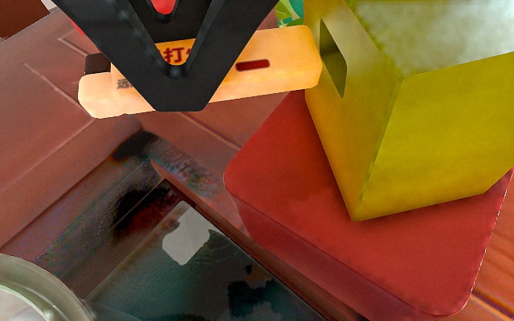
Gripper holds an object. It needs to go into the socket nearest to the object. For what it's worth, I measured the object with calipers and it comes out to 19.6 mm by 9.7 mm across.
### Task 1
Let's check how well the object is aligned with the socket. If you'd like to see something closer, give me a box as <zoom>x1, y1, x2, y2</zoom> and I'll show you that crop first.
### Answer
<zoom>230, 0, 390, 160</zoom>
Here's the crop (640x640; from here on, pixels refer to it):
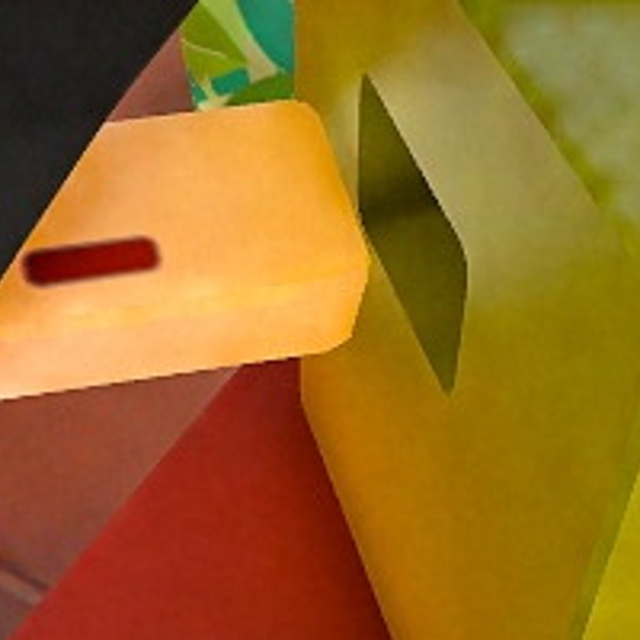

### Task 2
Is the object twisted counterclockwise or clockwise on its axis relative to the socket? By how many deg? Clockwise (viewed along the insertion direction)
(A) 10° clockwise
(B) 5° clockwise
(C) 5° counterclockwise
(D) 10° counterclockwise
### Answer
A

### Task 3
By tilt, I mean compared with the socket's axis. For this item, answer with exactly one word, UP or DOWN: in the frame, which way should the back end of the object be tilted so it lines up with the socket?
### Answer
DOWN

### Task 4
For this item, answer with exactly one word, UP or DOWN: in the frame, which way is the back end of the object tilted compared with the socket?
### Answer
UP

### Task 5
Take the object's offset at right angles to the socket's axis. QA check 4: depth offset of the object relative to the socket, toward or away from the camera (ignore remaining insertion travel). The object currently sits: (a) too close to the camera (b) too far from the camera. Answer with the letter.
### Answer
b

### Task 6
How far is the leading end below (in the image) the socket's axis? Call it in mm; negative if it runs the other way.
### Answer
-1.9

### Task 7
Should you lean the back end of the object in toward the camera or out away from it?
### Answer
away

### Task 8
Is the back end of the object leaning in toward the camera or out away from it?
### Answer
toward

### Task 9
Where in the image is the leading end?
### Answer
x=337, y=221

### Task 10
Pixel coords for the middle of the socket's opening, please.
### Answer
x=405, y=232

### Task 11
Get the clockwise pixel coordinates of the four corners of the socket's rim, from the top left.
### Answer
x=360, y=62, x=470, y=259, x=451, y=407, x=356, y=212

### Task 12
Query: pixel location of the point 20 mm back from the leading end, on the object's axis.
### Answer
x=97, y=254

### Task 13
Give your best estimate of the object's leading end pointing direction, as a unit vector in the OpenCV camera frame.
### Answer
[0.98, -0.16, 0.08]

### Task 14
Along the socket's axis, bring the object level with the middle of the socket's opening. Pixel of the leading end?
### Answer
x=350, y=218

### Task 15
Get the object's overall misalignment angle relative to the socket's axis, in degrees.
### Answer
7°
